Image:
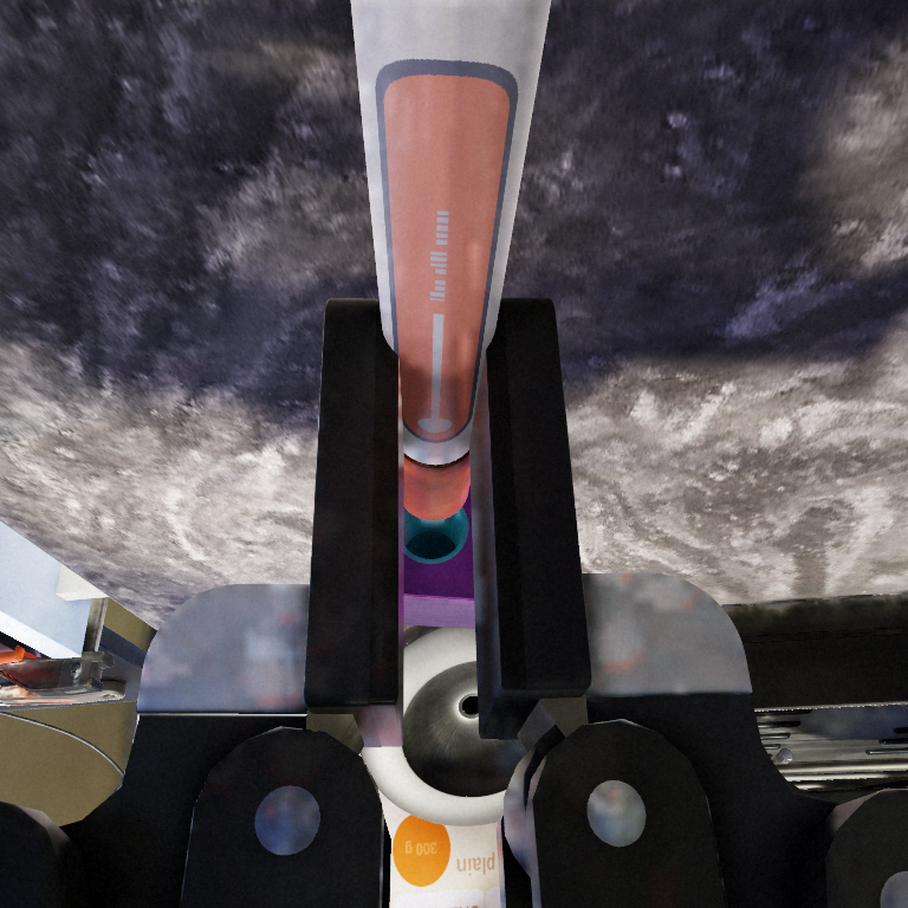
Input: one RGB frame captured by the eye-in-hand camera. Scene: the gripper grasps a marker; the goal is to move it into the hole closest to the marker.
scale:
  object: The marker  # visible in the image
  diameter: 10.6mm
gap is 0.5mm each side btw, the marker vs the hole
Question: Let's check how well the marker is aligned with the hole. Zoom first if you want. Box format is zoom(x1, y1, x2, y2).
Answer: zoom(290, 340, 600, 650)
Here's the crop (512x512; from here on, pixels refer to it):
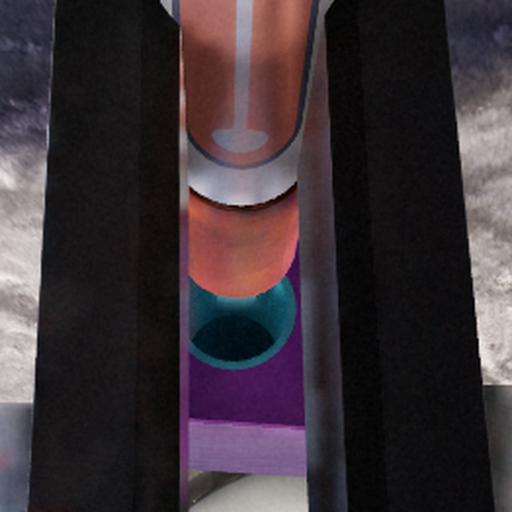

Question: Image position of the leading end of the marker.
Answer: (236, 241)

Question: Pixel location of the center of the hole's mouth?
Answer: (233, 308)

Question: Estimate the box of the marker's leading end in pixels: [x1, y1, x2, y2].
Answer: [177, 185, 296, 299]

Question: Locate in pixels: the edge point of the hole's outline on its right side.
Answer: (288, 308)

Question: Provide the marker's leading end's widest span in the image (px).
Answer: 119 px

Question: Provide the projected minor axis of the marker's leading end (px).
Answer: 113 px

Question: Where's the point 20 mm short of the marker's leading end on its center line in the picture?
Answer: (239, 157)

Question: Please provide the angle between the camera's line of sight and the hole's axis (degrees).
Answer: 14°

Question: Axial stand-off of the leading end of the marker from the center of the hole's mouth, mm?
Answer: Hard to tell when looking along the axis: probably 28 to 44 mm. A look from the side would settle it.

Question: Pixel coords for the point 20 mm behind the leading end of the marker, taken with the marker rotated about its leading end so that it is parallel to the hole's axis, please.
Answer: (238, 160)

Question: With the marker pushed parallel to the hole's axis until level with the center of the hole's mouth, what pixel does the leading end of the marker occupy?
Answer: (235, 326)

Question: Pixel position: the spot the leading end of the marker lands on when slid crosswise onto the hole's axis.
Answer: (234, 219)

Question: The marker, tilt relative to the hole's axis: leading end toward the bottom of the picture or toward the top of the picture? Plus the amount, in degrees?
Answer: Down, 1°

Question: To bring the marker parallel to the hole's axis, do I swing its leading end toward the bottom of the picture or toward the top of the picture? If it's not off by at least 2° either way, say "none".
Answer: none
